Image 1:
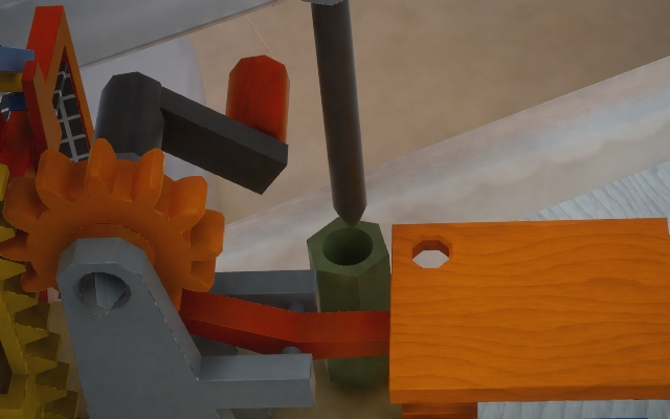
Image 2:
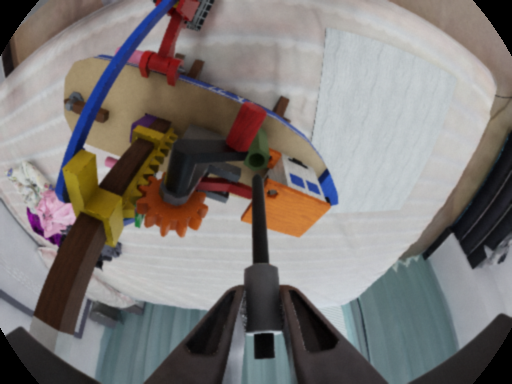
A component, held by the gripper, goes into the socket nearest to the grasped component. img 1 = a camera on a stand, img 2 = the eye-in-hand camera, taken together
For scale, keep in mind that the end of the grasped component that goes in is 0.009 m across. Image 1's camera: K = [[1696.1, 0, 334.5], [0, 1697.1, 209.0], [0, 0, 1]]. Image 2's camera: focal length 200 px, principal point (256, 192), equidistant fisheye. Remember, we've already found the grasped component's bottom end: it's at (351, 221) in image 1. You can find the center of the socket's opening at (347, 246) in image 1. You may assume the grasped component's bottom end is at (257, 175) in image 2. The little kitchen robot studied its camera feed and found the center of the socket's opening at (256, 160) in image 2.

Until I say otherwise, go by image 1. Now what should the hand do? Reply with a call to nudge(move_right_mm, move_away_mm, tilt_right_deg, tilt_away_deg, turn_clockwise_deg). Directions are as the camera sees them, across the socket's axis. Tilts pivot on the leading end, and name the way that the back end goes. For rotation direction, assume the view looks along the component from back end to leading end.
nudge(-1.8, 4.3, 0, 0, 0)
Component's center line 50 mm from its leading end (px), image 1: (337, 80)
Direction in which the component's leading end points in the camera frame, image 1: [0.07, 0.69, 0.72]
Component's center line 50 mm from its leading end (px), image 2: (259, 225)
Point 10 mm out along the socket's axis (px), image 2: (256, 167)
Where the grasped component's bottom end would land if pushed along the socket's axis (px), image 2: (256, 165)
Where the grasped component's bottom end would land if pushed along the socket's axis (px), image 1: (355, 257)
